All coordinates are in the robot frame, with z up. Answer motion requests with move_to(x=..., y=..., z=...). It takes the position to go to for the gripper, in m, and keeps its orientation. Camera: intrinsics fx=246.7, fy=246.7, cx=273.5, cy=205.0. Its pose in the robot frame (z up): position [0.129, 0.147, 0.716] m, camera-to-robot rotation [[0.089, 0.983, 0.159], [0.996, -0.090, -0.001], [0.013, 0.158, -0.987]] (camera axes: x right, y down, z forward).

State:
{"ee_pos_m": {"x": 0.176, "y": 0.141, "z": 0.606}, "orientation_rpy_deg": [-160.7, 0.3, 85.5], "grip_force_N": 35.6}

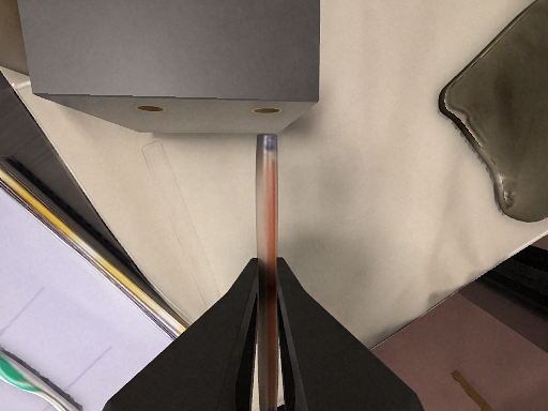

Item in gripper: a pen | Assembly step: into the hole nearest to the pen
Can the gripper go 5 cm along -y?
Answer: move_to(x=0.176, y=0.091, z=0.606)
